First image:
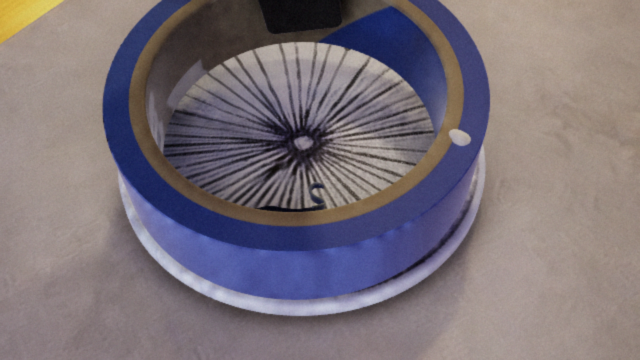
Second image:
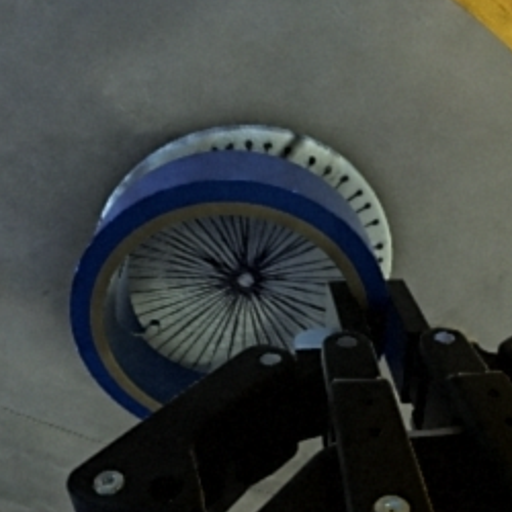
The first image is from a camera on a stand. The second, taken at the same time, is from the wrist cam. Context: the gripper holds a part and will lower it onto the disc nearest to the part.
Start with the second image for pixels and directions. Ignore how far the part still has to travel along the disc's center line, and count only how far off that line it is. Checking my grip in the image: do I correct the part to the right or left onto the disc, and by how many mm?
Right, 4.7 mm
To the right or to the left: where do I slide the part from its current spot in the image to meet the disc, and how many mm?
To the right, 4.7 mm
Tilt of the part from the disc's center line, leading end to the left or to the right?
right
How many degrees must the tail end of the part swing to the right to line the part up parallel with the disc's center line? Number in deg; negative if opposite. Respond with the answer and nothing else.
6
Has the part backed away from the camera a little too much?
No
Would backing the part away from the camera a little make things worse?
No
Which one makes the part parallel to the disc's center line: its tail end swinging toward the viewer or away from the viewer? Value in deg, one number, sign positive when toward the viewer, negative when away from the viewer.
-2
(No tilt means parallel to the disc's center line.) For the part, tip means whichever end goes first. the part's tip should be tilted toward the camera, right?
yes
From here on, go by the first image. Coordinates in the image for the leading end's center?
(299, 140)
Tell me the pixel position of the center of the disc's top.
(302, 144)
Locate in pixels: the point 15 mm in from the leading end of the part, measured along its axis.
(297, 105)
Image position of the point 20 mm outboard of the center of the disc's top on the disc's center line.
(301, 93)
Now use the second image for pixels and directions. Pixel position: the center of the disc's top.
(244, 279)
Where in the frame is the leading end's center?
(231, 289)
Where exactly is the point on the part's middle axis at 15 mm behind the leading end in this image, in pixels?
(229, 315)
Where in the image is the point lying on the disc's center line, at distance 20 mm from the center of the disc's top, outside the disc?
(250, 313)
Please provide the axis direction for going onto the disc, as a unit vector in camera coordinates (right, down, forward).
[-0.12, -0.59, 0.80]
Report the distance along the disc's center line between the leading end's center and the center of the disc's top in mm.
6.6 mm
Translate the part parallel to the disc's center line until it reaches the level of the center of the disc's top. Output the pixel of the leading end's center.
(230, 279)
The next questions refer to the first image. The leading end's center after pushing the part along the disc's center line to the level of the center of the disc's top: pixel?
(299, 156)
